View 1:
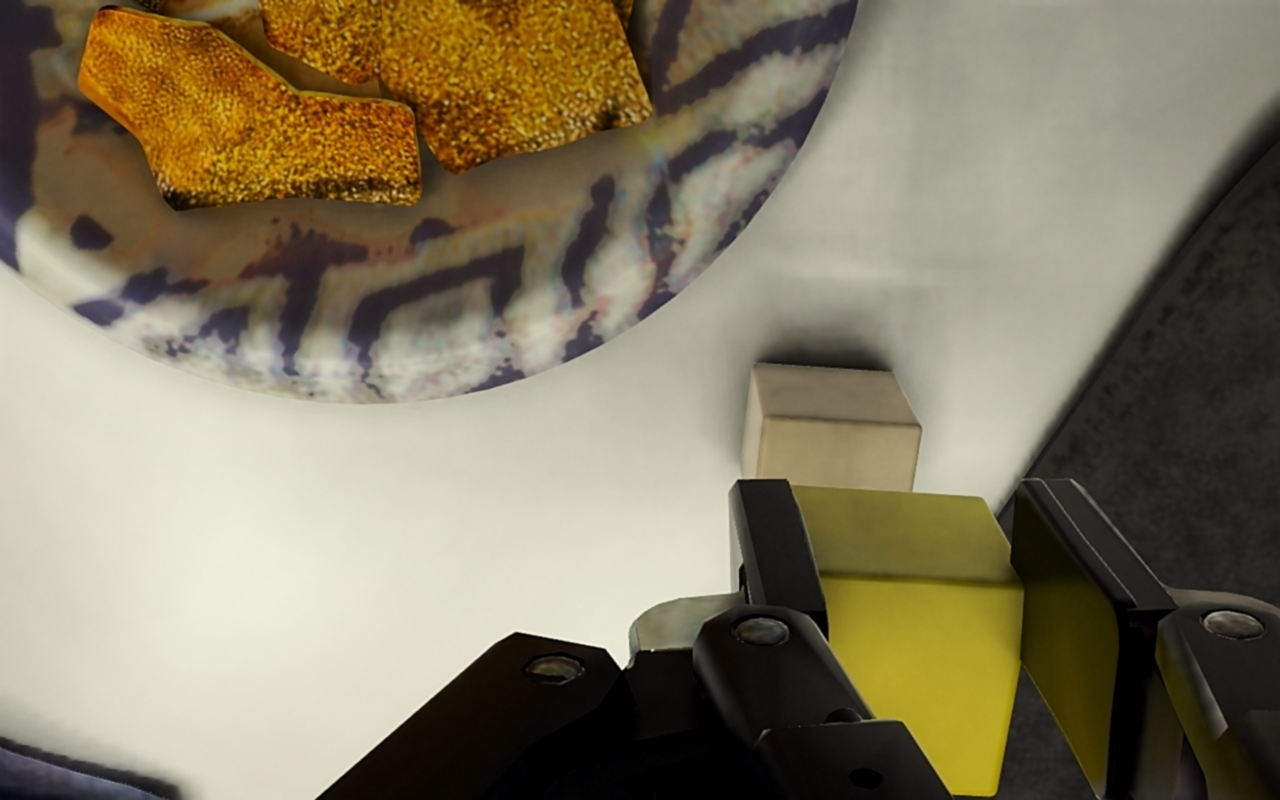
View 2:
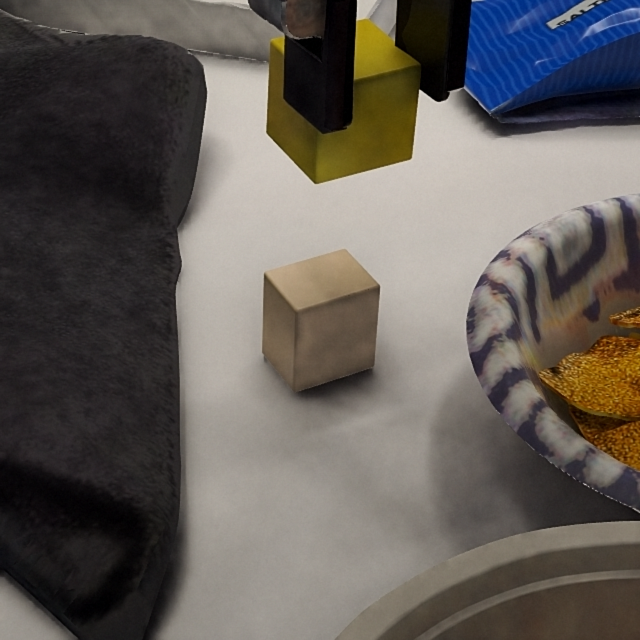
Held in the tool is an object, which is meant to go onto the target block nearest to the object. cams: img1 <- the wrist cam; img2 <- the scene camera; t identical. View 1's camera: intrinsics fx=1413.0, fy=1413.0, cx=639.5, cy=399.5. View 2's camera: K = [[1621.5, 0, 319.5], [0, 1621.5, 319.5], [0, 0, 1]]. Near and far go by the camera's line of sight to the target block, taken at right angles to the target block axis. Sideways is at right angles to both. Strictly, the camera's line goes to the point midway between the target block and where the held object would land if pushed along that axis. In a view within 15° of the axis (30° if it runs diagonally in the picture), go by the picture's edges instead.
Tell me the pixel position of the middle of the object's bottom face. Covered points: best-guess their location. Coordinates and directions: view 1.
(863, 585)
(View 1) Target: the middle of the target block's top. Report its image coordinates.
(835, 481)
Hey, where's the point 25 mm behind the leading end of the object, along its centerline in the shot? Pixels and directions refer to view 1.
(898, 674)
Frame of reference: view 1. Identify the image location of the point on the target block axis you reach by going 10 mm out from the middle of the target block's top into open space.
(845, 505)
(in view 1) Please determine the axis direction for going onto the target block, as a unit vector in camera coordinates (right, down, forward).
[-0.03, -0.33, 0.94]
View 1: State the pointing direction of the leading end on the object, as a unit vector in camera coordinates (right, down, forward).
[-0.02, -0.31, 0.95]
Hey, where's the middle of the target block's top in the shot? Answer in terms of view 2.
(321, 277)
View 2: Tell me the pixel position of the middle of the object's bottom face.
(338, 147)
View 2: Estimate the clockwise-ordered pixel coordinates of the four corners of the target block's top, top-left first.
(261, 270), (345, 246), (382, 285), (296, 310)
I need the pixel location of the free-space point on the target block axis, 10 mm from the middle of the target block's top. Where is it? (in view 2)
(322, 248)
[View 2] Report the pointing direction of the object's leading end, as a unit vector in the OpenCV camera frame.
[-0.03, 0.80, 0.60]
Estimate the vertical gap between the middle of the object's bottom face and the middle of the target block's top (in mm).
42.8 mm
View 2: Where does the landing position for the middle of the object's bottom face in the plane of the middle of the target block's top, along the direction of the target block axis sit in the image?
(335, 278)
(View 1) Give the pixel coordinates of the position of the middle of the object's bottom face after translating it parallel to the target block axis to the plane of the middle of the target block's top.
(817, 468)
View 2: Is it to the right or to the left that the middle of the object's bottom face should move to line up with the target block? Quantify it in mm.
left, 3.9 mm
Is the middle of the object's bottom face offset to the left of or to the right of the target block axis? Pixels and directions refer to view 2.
right
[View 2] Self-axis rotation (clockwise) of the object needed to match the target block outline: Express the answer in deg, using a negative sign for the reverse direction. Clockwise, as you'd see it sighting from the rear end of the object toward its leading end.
0
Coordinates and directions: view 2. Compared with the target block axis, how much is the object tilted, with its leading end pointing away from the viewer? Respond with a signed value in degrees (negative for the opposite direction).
1
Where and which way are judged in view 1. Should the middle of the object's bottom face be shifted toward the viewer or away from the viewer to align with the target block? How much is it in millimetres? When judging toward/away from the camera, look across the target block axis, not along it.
away, 3.4 mm
